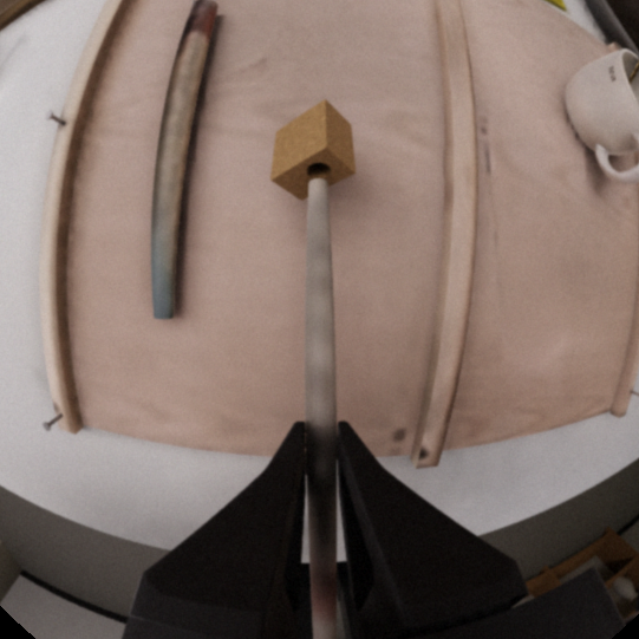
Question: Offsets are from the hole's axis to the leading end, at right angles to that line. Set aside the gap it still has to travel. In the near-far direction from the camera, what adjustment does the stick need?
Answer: Move it nearer the camera.
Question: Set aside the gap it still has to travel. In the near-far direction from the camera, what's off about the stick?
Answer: It's too far from the camera.
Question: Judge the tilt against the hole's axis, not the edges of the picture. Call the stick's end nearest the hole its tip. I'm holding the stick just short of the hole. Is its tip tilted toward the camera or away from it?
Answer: Toward the camera.
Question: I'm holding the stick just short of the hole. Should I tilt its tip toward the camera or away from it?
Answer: Away from the camera.
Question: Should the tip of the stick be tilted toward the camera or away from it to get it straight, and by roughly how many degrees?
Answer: Away from the camera, 6.6°
